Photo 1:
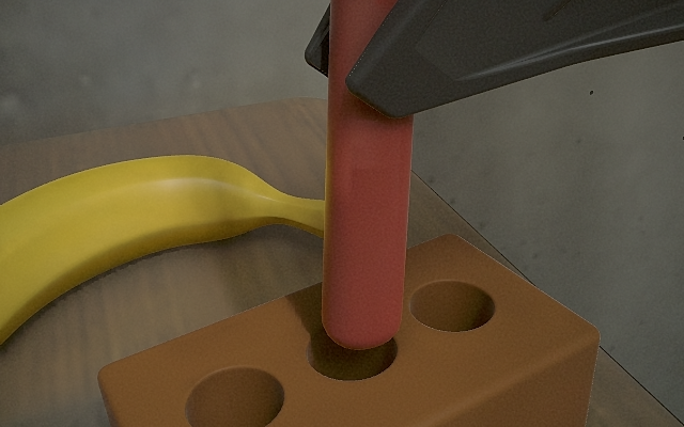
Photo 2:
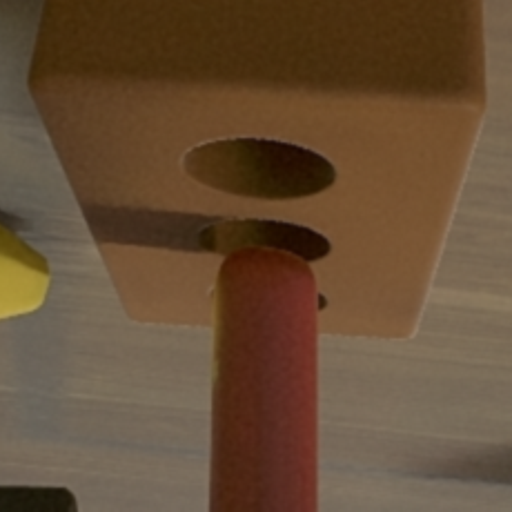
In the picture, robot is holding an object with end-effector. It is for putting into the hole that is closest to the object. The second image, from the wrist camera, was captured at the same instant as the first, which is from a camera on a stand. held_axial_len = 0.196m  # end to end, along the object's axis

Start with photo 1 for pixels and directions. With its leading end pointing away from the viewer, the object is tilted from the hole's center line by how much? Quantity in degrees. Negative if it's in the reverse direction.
-3
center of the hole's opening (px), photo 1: [351, 348]
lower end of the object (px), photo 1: [360, 338]
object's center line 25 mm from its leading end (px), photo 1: [361, 238]
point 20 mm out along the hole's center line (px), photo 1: [347, 273]
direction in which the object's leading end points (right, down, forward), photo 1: [0.00, 0.89, 0.45]
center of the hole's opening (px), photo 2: [263, 243]
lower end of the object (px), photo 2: [266, 253]
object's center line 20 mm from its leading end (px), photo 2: [253, 390]
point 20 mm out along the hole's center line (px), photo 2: [253, 379]
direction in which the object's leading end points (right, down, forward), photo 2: [0.09, -0.80, 0.59]
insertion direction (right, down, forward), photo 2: [0.07, -0.84, 0.54]
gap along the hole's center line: 2.3 mm
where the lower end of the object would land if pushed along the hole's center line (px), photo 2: [267, 238]
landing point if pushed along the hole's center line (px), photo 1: [360, 346]
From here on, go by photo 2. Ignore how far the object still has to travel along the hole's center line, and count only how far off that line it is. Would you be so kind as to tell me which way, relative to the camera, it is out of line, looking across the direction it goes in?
Toward the camera
